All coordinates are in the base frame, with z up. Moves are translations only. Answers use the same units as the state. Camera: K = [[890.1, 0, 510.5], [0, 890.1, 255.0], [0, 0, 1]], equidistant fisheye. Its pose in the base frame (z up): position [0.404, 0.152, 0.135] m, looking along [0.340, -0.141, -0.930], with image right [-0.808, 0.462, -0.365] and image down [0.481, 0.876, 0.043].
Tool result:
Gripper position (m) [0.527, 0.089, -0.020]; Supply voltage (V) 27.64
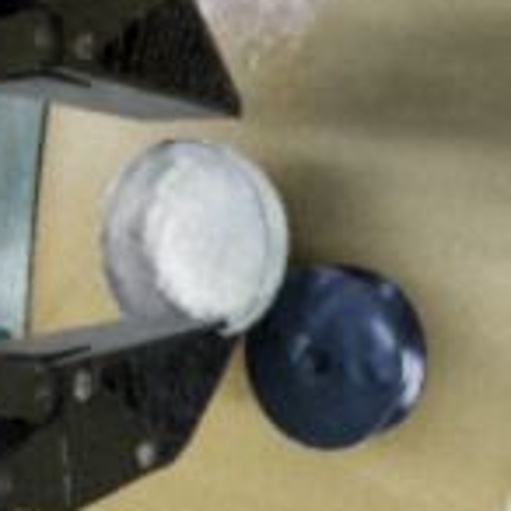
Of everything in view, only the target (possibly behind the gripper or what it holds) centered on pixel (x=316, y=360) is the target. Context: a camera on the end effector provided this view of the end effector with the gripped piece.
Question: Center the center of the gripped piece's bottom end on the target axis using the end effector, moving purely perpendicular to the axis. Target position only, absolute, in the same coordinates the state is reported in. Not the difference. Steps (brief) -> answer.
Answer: Now at [0.527, 0.089, -0.020]
Move by [-0.012, 0.037, 0.000]
x: 0.527 - 0.012 = 0.515
y: 0.089 + 0.037 = 0.126
z: -0.020 + 0.000 = -0.020
Answer: [0.515, 0.126, -0.020]
